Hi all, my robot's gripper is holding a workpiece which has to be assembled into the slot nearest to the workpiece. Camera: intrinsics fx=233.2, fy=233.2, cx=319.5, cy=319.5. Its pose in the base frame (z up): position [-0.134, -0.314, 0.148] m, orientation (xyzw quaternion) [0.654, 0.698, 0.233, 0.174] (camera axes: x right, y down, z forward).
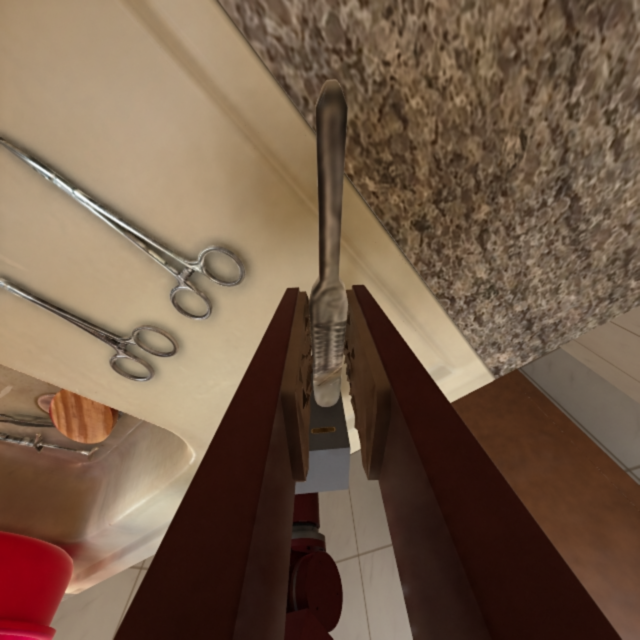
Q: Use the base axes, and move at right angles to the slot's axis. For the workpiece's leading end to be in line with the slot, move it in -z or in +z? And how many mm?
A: 3 mm +z
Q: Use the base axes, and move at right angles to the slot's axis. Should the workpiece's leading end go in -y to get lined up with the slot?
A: yes
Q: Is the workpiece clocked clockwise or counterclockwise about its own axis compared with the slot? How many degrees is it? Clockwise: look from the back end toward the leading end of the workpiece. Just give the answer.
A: 1° clockwise
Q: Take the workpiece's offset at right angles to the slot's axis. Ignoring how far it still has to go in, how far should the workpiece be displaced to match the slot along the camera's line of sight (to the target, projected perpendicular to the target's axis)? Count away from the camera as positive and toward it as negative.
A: -3 mm
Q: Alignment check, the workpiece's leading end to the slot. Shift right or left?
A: left
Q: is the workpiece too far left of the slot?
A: no
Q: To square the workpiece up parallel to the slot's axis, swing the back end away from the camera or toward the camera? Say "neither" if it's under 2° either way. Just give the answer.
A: away
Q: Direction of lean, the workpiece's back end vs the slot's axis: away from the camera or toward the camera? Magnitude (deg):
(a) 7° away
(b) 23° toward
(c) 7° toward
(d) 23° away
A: b
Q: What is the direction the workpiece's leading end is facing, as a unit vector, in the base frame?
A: [0.92, 0.12, -0.38]
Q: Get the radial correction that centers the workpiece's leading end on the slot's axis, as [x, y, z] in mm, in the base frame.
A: [0.4, -2.9, 3.3]
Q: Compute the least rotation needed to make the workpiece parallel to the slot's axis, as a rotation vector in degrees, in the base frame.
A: [3, -22, 0]
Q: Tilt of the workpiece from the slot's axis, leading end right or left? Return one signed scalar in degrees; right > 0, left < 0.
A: -1
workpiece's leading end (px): (326,405)
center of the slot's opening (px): (323,430)
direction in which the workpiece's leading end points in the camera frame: [0.02, 0.55, 0.83]
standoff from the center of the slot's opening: 19 mm
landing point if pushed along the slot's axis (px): (327,424)
